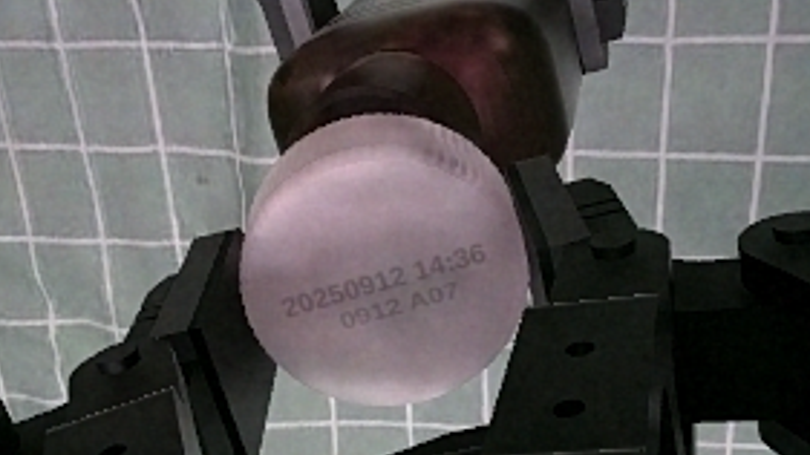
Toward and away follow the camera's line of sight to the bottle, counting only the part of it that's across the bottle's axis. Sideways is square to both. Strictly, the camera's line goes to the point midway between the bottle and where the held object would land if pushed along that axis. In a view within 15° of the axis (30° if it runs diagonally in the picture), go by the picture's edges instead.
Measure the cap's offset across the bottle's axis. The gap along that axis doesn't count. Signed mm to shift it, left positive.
7.1 mm
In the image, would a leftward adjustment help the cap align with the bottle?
Yes
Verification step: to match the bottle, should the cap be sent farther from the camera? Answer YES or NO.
YES
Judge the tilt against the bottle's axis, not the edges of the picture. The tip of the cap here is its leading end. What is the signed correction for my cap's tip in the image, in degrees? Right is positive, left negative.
12.5°
